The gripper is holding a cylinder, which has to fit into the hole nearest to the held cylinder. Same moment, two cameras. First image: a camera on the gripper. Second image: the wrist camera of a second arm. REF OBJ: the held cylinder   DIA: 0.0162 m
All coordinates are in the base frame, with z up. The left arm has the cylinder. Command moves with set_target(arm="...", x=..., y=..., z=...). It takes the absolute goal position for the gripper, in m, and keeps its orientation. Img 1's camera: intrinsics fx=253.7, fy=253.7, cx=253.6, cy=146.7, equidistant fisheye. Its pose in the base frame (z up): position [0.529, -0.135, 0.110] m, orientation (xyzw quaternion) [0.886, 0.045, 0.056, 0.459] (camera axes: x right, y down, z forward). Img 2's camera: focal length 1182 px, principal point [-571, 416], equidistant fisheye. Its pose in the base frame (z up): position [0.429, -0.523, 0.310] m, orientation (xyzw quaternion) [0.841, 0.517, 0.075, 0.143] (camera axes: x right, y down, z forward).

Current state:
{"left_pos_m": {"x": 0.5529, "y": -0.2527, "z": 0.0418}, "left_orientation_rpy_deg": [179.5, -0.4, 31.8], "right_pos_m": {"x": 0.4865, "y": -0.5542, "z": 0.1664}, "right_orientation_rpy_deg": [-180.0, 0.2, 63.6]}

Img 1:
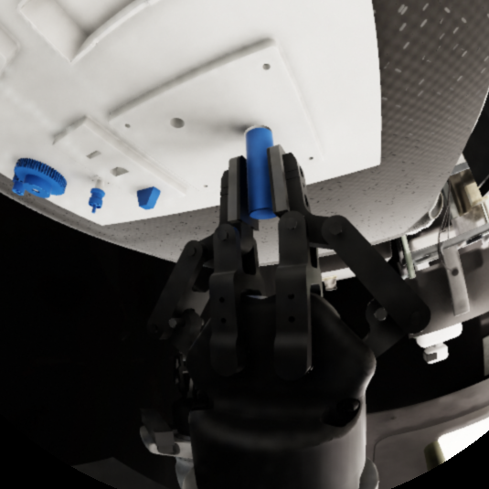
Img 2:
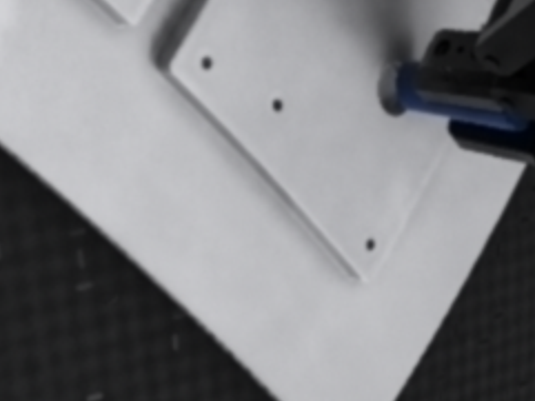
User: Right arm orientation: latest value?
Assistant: [-180.0, 0.2, 63.6]
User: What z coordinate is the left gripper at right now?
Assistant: 0.0418 m
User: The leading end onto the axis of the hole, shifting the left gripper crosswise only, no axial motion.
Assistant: set_target(arm="left", x=0.5532, y=-0.2566, z=0.0418)
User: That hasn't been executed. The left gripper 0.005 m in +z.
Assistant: set_target(arm="left", x=0.5529, y=-0.2527, z=0.0468)
